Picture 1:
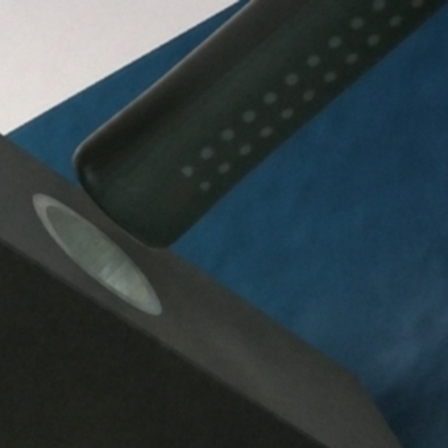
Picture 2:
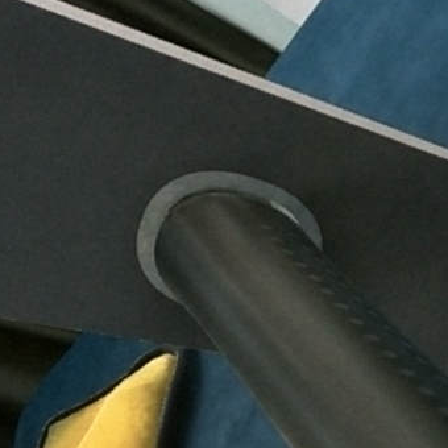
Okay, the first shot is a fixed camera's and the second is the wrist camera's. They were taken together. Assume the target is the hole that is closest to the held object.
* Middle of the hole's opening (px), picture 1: [97, 254]
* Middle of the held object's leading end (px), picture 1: [112, 206]
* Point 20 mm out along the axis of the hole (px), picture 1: [179, 172]
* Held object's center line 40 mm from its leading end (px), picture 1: [291, 52]
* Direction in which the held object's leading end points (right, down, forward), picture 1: [-0.74, 0.62, 0.26]
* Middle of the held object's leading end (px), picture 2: [228, 248]
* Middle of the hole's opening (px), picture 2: [235, 247]
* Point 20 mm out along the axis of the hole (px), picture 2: [272, 286]
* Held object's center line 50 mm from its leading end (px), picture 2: [357, 392]
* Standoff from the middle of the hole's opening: 8.0 mm
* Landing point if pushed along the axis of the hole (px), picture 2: [214, 233]
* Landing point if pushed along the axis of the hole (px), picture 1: [80, 239]
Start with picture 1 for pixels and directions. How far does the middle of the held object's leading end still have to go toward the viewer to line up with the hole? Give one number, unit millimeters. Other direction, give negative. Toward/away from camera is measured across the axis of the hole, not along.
-1.2
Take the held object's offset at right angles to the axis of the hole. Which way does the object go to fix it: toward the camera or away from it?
Away from the camera, 1.2 mm.
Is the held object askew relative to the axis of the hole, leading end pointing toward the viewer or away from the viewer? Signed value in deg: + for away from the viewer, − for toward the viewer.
0
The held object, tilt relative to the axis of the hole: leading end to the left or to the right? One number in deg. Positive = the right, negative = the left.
-4
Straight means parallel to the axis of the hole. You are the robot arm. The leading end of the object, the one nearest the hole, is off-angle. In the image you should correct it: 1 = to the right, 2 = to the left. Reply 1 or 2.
1
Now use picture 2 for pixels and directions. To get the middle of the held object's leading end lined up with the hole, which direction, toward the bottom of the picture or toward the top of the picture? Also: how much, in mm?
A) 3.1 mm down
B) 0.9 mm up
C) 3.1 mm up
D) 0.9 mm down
A
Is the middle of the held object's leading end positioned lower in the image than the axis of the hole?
No
